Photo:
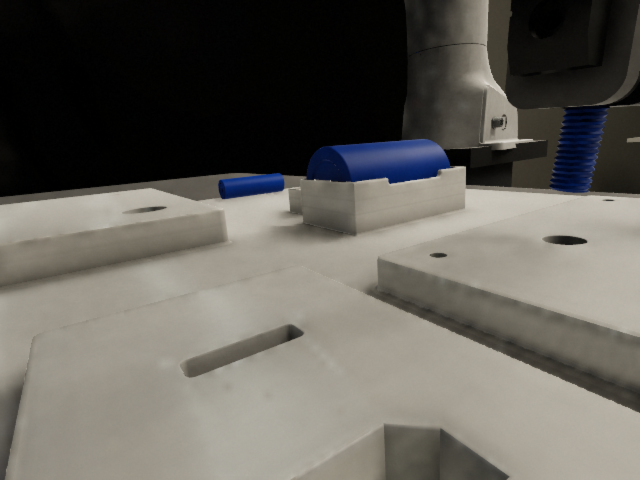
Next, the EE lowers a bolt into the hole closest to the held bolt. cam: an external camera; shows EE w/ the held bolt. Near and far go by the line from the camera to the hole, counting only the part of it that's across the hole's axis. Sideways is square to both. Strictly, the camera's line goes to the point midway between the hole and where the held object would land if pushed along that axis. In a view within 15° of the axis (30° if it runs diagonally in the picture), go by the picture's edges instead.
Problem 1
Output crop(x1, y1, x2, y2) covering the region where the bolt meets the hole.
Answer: crop(410, 50, 640, 280)
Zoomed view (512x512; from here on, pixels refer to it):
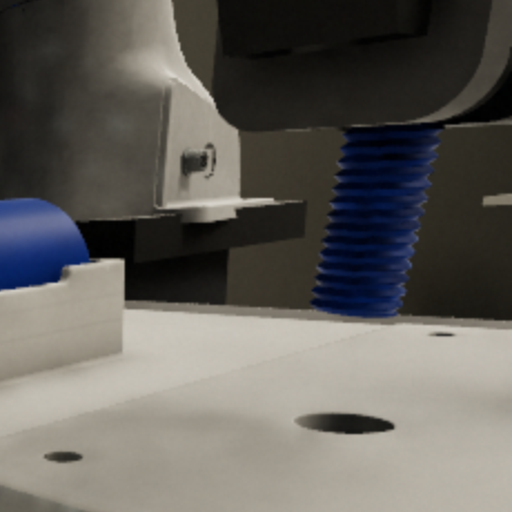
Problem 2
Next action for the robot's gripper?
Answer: Tilt the bolt's rear end 6° to the left and 3° away from the viewer, pivoting on its leading end. Then push it straight in.
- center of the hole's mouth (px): (342, 422)
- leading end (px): (353, 310)
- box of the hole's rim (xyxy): [294, 412, 393, 433]
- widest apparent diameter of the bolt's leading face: 92 px
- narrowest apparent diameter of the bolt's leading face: 14 px
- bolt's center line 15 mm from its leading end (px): (386, 158)
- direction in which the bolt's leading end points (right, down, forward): [0.01, 0.94, 0.34]
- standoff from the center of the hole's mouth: 0.0120 m
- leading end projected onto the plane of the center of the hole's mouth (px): (343, 422)
